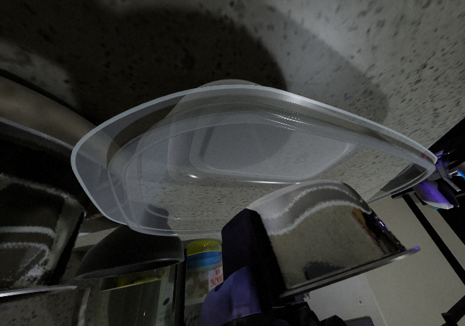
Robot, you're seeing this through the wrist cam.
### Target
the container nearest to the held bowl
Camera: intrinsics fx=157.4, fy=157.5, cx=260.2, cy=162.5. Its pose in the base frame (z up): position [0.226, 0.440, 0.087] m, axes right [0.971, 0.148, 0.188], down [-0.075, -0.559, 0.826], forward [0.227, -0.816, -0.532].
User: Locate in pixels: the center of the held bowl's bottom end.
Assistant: (287, 214)
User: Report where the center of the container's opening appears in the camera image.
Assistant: (297, 205)
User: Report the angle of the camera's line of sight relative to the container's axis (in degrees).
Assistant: 76
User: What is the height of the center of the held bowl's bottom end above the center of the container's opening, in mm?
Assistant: 6
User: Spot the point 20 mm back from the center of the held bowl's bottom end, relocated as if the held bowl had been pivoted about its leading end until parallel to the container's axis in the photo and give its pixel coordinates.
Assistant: (295, 243)
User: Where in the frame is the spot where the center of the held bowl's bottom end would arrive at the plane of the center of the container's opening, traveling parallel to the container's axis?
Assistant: (285, 206)
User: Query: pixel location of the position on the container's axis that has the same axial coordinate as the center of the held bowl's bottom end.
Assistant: (300, 213)
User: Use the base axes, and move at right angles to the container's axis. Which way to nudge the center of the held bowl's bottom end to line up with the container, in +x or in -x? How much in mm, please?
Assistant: 12 mm +x
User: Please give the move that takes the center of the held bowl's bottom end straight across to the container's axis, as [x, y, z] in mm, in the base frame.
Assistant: [11.8, -3.8, 0.0]
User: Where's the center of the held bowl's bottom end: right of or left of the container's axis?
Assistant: left
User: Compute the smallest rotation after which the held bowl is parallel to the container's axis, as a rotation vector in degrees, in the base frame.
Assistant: [8, -4, 0]
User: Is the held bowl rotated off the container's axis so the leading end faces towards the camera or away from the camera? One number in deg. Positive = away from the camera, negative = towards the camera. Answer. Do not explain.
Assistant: 6
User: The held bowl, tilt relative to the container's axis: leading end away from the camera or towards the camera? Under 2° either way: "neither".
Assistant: away
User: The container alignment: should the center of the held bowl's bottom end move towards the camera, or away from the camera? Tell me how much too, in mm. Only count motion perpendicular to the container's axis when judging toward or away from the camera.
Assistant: Can't tell exactly from this view: somewhere between 6 mm away and 19 mm away. I'd look again from closer, or from another side.
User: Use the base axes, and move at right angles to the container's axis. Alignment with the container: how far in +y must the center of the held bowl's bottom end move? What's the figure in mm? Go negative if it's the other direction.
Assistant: -4
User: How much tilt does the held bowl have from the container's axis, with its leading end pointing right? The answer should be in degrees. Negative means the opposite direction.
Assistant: -7
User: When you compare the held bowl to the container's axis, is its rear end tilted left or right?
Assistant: right
